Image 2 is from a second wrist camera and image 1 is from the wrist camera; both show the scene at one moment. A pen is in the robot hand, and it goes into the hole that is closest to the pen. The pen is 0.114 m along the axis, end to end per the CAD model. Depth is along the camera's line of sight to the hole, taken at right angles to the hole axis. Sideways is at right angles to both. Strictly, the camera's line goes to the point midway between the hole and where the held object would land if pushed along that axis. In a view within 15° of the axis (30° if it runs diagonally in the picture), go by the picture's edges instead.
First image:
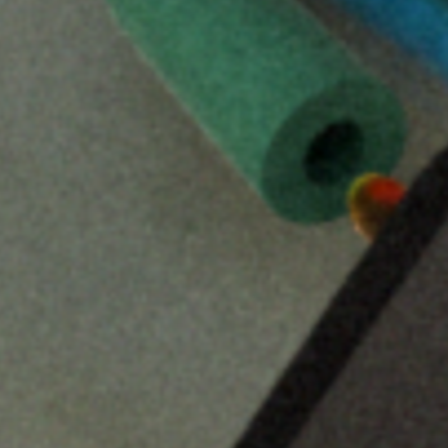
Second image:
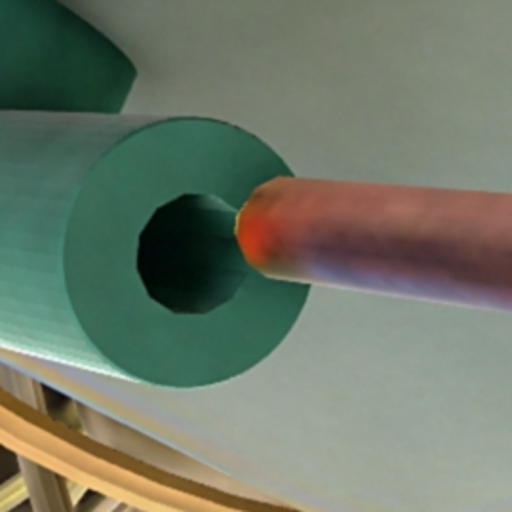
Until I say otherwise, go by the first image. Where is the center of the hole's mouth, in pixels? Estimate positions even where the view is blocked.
[335, 154]
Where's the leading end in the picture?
[365, 190]
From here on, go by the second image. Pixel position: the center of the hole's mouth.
[195, 254]
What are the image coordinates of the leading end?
[264, 225]
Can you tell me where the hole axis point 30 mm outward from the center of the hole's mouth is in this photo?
[387, 281]
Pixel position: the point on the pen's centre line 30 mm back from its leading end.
[474, 249]
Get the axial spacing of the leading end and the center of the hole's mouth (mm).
4 mm
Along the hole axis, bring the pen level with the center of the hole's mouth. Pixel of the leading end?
[240, 223]
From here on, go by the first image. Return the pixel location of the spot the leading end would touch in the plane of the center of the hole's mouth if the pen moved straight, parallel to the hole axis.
[349, 174]
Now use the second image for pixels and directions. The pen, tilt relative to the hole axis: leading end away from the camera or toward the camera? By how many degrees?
toward, 1.1 degrees
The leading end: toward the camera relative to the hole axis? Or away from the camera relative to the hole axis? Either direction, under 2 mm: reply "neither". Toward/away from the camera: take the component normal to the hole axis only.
away
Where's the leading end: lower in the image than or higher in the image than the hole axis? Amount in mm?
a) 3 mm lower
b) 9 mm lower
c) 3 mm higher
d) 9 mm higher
c
